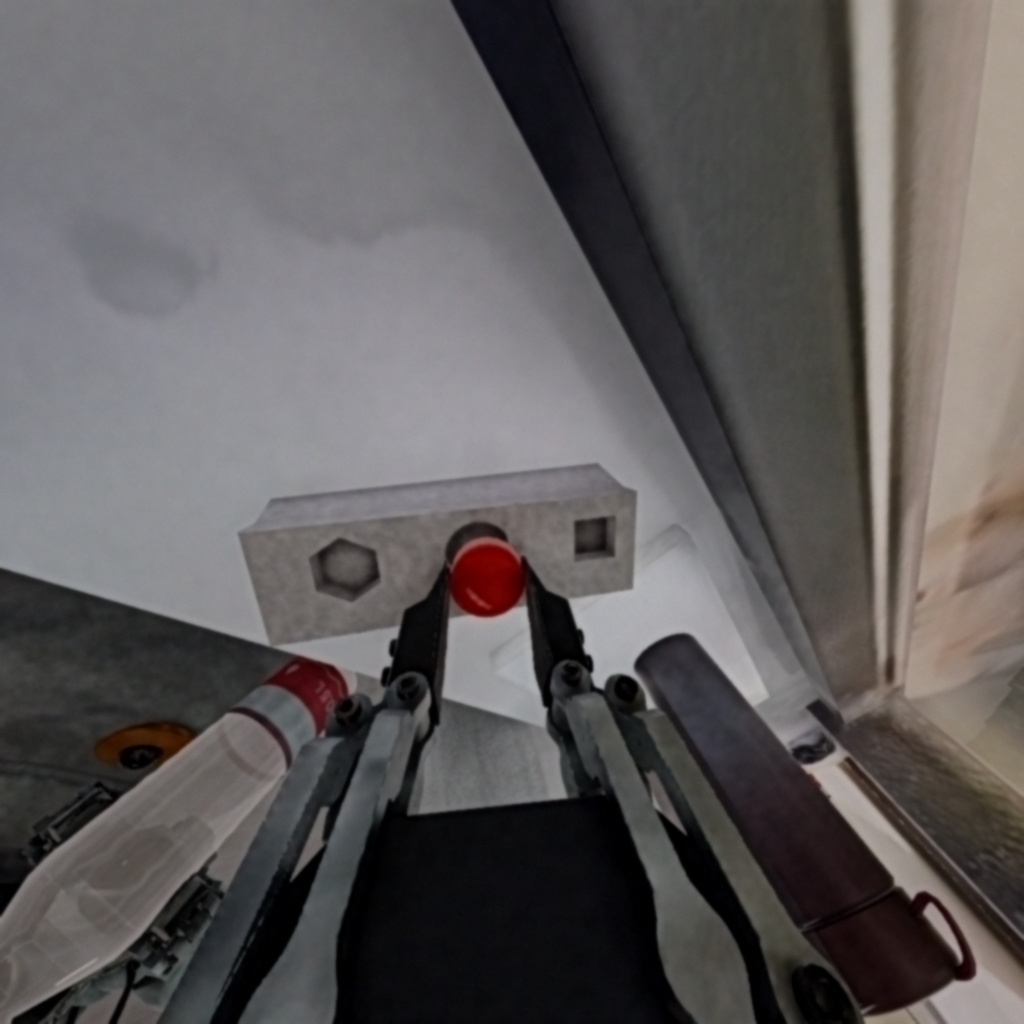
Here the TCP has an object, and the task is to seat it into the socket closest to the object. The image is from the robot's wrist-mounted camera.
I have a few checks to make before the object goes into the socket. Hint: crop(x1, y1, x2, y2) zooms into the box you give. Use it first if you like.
crop(410, 470, 570, 630)
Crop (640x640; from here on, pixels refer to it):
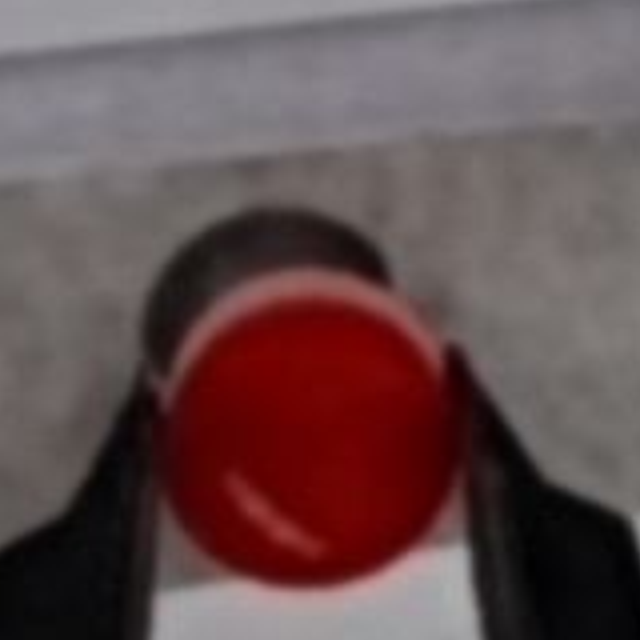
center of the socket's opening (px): (274, 335)
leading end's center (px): (307, 396)
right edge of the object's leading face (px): (439, 361)
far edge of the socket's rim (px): (308, 452)
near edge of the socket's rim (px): (239, 210)
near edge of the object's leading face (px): (272, 271)
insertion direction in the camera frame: [-0.20, -0.24, 0.95]
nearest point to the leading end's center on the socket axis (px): (286, 377)
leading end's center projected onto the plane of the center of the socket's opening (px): (294, 352)

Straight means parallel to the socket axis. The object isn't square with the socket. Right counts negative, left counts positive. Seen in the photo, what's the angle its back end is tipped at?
5°

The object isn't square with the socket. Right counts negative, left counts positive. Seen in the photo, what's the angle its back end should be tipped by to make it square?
-5°

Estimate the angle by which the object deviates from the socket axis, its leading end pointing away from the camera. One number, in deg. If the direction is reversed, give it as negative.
2

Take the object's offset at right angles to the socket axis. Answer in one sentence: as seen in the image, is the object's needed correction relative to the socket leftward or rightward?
Its needed correction is leftward.

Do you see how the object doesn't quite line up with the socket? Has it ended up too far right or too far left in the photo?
It's ended up too far right.

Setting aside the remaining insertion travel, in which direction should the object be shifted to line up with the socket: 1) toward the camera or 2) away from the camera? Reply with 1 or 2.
1
